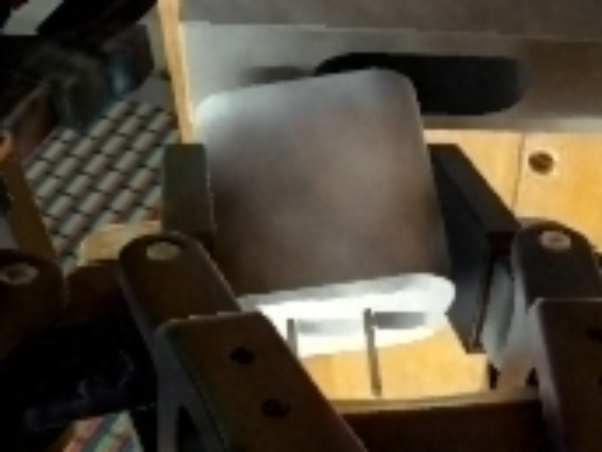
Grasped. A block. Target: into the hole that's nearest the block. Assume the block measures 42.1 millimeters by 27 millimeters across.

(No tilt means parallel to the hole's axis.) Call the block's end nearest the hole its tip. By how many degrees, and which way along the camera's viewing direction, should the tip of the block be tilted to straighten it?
15° toward the camera

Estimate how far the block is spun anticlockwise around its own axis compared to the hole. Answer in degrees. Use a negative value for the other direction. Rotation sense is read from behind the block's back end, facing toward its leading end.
10

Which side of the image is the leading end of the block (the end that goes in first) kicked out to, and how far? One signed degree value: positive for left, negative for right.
7°

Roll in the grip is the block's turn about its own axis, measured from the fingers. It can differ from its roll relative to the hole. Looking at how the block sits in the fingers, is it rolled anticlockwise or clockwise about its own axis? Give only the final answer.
anticlockwise

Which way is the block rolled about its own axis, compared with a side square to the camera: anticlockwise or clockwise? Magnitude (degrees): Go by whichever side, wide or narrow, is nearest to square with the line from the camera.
anticlockwise, 2 degrees
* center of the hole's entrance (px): [422, 86]
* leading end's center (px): [306, 123]
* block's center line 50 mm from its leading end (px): [334, 369]
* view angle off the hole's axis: 66 degrees
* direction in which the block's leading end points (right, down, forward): [-0.03, -0.78, 0.62]
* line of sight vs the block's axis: 53 degrees
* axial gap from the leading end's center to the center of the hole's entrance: 7 mm
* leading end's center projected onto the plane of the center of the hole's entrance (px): [306, 88]
